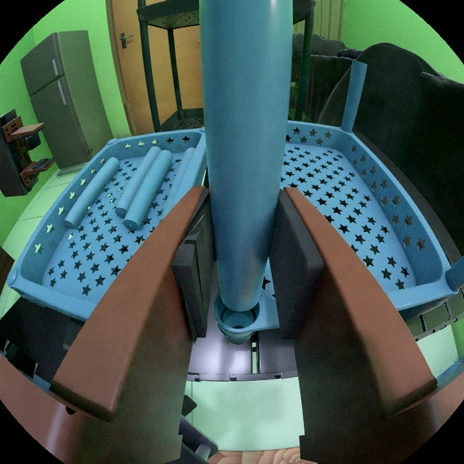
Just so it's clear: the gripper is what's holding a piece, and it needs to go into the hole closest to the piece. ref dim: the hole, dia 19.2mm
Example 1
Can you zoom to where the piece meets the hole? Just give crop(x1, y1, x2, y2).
crop(150, 180, 330, 360)
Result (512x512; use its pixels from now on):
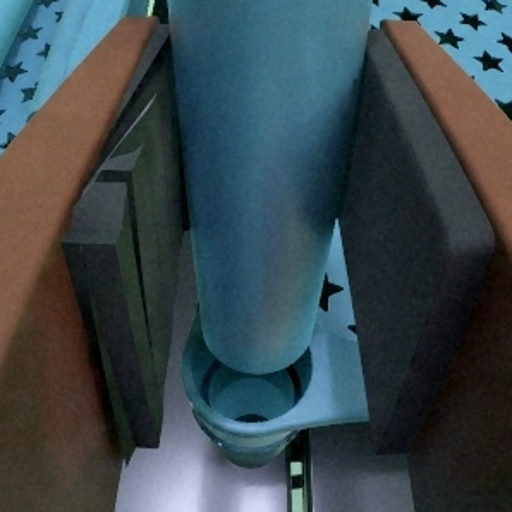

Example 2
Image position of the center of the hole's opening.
[251, 364]

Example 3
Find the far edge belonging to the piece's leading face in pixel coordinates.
[257, 287]

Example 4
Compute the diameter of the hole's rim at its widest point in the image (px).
120 px

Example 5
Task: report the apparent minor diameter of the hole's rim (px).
111 px

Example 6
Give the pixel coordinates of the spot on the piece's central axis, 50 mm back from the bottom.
[268, 50]

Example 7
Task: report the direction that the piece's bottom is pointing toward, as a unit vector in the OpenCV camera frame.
[0.01, 0.78, 0.62]

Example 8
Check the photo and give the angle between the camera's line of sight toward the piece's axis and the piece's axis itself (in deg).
33°

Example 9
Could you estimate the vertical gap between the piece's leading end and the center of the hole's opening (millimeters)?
3 mm

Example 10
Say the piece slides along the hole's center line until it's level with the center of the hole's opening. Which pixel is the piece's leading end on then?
[257, 335]

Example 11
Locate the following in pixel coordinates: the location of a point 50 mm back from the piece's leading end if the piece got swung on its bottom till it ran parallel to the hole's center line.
[263, 114]

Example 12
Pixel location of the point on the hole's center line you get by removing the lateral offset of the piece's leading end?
[251, 359]

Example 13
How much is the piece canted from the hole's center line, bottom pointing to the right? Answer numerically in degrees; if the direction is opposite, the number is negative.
-1

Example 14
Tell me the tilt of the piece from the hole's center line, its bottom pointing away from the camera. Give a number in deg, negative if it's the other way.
-11

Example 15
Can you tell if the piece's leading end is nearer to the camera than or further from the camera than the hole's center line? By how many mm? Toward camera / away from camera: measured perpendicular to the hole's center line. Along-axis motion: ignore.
Further, 5 mm

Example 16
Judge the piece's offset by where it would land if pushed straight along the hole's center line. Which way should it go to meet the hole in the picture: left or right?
Left

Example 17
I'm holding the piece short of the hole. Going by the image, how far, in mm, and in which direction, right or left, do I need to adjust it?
1 mm, left
